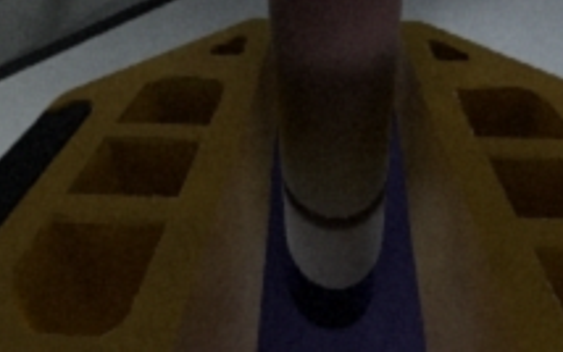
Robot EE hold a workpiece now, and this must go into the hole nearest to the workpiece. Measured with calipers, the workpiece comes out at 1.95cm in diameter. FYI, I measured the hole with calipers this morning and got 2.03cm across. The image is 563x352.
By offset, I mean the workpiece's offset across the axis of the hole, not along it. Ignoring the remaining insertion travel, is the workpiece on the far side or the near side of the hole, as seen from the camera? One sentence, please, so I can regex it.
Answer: It is on the near side.
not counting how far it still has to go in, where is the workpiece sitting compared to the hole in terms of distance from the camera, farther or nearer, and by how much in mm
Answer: nearer, 2.1 mm
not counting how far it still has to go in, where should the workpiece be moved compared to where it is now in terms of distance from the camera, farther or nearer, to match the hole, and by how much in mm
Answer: farther, 2.1 mm
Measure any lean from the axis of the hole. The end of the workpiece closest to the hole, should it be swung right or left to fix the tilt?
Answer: It should be swung left.
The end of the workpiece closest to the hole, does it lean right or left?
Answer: It leans right.
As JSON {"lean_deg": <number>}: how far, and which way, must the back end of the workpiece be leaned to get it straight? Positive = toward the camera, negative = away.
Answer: {"lean_deg": -2}
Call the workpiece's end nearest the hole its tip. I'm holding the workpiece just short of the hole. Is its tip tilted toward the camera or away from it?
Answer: Away from the camera.
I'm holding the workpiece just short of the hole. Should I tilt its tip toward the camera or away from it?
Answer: Toward the camera.
